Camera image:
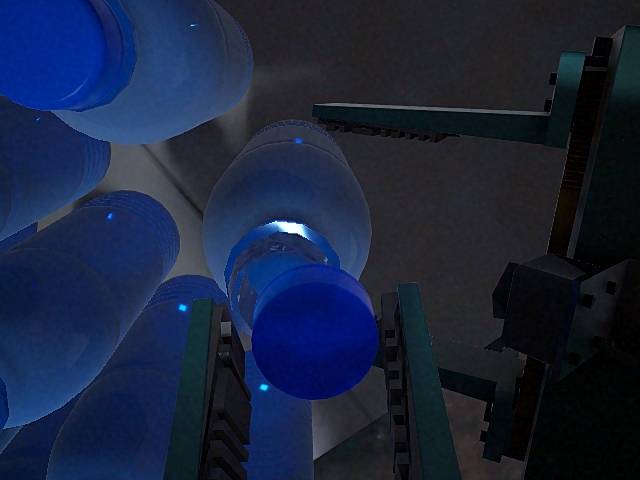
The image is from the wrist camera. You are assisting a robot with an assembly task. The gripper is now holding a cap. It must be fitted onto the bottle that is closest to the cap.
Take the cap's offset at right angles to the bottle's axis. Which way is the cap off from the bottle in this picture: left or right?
right

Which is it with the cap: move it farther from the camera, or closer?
Move it closer to the camera, 4.6 mm.

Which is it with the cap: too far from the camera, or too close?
Too far from the camera, 4.6 mm.
